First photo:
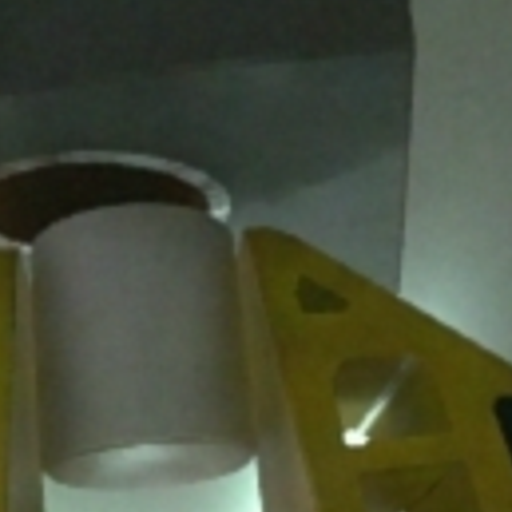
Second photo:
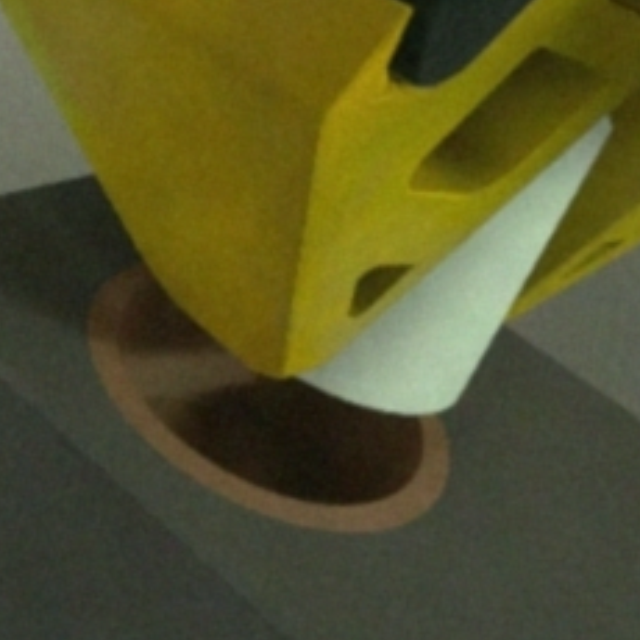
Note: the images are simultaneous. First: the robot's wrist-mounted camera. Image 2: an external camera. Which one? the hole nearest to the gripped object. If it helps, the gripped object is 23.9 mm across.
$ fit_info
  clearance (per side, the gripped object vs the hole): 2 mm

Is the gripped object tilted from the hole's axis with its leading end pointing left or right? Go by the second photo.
right

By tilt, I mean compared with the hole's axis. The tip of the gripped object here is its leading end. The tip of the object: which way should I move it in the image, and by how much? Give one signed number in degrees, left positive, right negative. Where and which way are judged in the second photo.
2°

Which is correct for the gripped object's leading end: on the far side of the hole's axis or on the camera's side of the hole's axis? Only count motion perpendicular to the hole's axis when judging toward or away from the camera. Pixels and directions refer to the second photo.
far side

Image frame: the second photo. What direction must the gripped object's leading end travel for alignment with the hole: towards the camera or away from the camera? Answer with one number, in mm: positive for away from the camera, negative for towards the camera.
-4.0

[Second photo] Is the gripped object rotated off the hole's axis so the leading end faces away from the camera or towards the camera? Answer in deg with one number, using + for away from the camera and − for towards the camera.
-5

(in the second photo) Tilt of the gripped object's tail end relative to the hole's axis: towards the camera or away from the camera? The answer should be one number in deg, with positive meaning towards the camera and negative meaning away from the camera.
-5
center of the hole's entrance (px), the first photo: (92, 212)
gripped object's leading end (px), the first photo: (132, 251)
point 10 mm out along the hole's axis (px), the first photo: (92, 292)
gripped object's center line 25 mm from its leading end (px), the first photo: (149, 460)
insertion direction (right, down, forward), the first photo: [-0.03, -0.94, 0.34]
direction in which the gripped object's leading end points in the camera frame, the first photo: [-0.09, -0.91, 0.40]
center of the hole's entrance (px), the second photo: (274, 375)
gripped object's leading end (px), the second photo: (333, 322)
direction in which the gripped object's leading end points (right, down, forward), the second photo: [-0.40, 0.86, 0.31]
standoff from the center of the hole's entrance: 5.0 mm
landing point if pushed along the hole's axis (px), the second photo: (309, 366)
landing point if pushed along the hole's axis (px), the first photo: (131, 212)

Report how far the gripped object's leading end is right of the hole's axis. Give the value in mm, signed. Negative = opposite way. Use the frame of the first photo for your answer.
4.6

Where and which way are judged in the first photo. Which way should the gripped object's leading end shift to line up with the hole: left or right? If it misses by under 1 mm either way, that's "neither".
left
